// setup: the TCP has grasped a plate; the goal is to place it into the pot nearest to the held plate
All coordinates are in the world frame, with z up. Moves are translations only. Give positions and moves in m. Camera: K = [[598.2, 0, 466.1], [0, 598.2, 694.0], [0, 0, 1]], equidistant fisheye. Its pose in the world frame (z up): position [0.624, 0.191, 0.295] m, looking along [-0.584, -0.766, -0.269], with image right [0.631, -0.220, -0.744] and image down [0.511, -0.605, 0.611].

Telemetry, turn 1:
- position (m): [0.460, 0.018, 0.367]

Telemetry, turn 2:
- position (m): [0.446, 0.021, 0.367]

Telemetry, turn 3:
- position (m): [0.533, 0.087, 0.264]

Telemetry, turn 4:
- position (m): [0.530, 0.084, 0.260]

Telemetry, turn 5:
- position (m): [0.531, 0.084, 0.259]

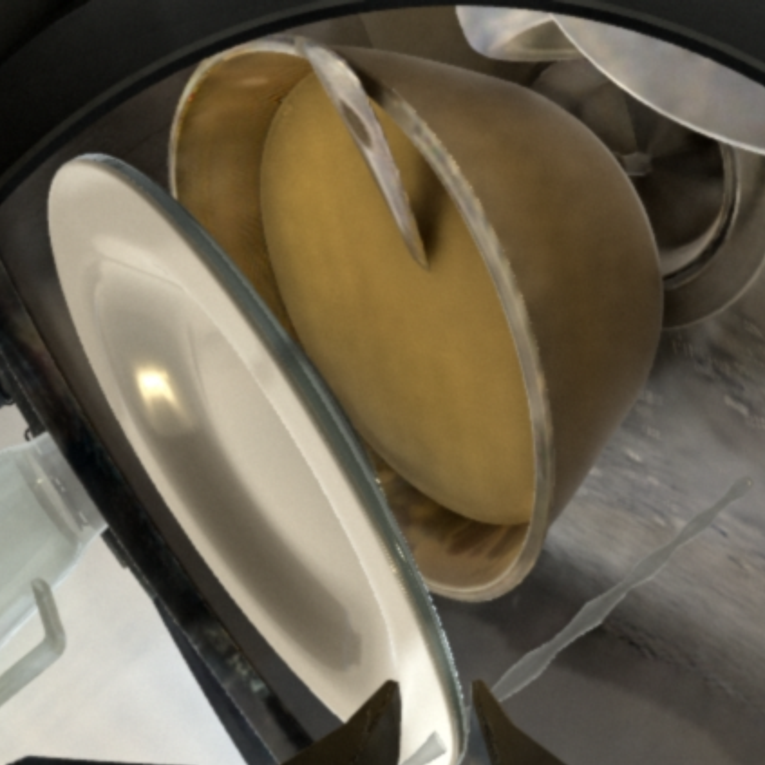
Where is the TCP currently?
[0.531, 0.084, 0.259]
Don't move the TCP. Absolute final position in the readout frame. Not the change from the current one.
[0.531, 0.084, 0.259]
